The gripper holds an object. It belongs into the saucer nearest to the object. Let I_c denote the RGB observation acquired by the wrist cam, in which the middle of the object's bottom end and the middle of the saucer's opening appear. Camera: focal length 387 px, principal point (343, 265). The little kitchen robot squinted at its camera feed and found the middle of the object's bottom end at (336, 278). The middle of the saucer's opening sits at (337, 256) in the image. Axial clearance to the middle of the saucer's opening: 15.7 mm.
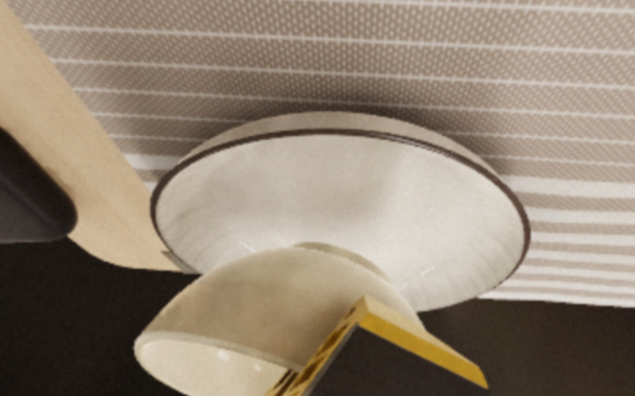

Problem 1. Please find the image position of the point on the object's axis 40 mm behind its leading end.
(308, 354)

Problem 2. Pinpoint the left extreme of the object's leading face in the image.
(281, 261)

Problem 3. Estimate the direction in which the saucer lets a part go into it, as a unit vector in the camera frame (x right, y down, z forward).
[0.08, -0.90, 0.43]

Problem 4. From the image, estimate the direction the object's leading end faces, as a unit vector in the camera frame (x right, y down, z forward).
[0.30, -0.79, 0.53]

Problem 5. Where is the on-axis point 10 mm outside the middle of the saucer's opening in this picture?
(336, 274)

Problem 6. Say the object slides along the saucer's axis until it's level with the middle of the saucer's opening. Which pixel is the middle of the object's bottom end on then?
(339, 249)

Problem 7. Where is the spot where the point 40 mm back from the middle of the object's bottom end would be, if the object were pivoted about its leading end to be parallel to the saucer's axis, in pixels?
(328, 361)

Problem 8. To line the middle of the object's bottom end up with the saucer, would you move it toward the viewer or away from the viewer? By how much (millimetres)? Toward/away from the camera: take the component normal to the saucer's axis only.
Away, 9 mm

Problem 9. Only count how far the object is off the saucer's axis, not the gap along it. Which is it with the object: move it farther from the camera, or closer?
Move it farther from the camera, 9 mm.

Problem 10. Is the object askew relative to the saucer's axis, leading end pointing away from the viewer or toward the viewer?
Away

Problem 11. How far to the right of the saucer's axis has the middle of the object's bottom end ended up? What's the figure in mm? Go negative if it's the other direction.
+1

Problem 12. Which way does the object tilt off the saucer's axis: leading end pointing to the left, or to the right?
Right
